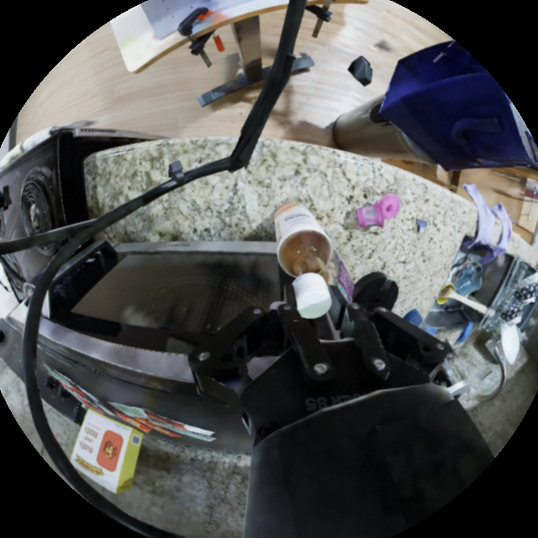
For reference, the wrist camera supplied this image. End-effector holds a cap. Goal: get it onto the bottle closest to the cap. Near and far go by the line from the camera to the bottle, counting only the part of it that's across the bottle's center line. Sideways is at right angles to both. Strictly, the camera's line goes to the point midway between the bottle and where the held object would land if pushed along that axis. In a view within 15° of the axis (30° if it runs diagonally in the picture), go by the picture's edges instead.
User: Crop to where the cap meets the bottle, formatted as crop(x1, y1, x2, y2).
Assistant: crop(260, 230, 360, 330)
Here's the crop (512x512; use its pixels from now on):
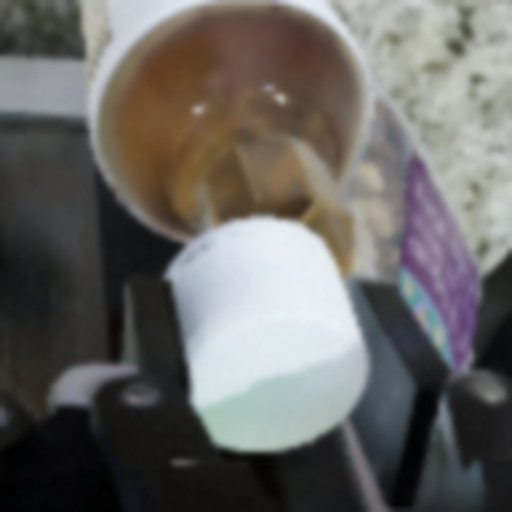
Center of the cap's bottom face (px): (249,290)
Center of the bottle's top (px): (288,254)
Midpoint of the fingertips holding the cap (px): (254,332)
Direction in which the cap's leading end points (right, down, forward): [0.04, -0.56, 0.83]
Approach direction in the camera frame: [-0.01, -0.49, 0.87]
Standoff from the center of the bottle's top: 7 mm
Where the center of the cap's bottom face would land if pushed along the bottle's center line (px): (242,267)
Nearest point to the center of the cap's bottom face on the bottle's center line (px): (297,276)
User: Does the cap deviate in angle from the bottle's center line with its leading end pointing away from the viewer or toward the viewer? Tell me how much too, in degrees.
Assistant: Toward, 3 degrees
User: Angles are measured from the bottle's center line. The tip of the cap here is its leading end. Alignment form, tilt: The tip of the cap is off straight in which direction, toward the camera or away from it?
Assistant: The tip is off straight by 3° toward the camera.
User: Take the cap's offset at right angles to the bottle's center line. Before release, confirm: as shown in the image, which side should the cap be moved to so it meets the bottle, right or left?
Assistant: Right
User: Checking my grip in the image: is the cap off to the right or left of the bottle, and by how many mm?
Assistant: Left, 8 mm
